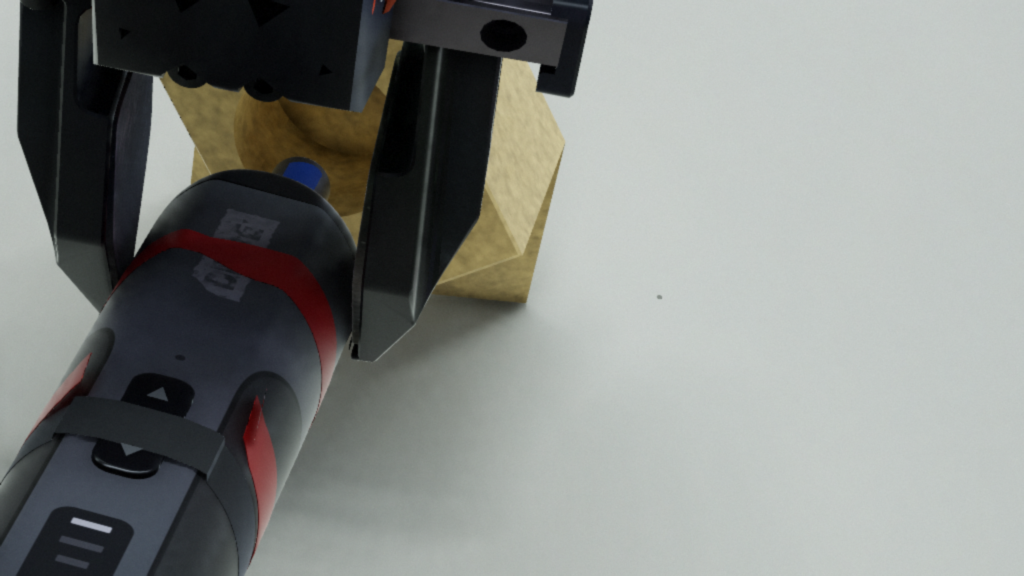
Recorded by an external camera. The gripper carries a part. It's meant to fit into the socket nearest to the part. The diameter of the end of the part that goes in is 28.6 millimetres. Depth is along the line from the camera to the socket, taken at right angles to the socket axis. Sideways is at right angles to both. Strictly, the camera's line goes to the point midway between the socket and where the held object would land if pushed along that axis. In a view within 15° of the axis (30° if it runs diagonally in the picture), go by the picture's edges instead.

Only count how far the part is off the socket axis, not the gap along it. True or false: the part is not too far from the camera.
True

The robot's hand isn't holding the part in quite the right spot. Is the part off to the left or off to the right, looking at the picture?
It's off to the right.

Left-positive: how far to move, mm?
1 mm
